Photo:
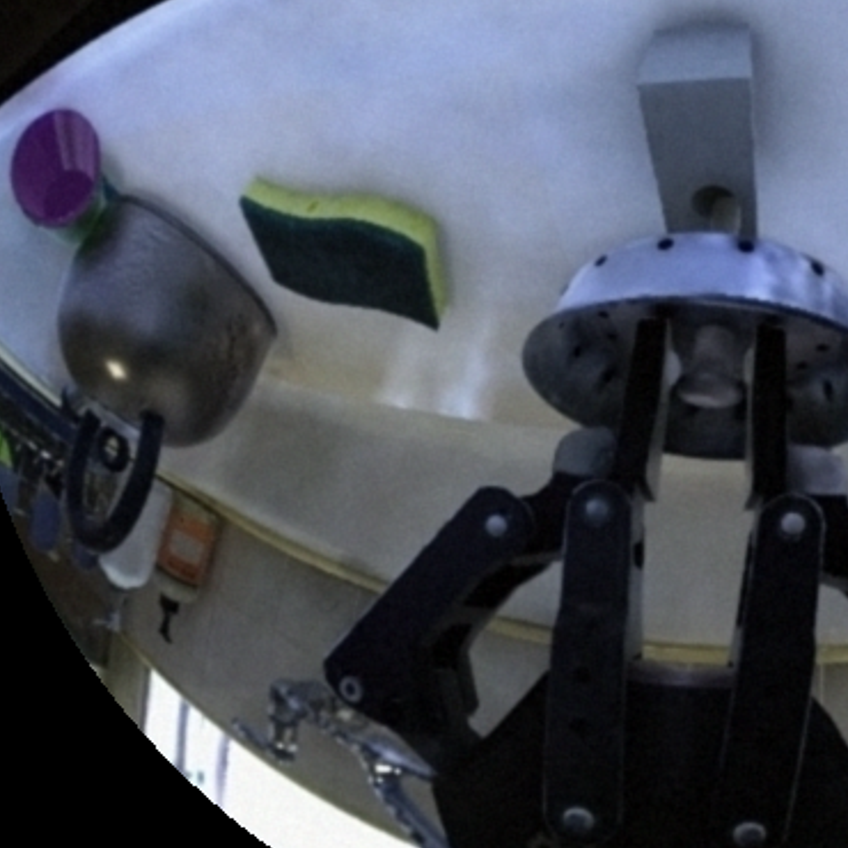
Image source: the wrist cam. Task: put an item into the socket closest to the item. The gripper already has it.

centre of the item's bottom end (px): (726, 204)
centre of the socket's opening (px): (713, 203)
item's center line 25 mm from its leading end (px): (720, 272)
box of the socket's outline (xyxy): [690, 185, 736, 219]
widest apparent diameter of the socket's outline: 46 px
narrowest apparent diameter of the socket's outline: 34 px
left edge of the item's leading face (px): (713, 203)
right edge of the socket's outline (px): (737, 204)
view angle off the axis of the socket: 43°
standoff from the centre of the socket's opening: 2.3 mm
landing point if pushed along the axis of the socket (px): (727, 198)
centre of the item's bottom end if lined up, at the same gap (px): (713, 208)
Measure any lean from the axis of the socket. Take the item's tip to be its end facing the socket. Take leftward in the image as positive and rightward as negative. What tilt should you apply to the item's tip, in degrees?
2°
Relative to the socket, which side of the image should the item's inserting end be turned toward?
Left
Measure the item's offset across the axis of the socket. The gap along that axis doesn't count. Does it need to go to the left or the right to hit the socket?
left
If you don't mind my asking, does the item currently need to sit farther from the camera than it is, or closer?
farther
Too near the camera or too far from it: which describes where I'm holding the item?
Too near the camera.
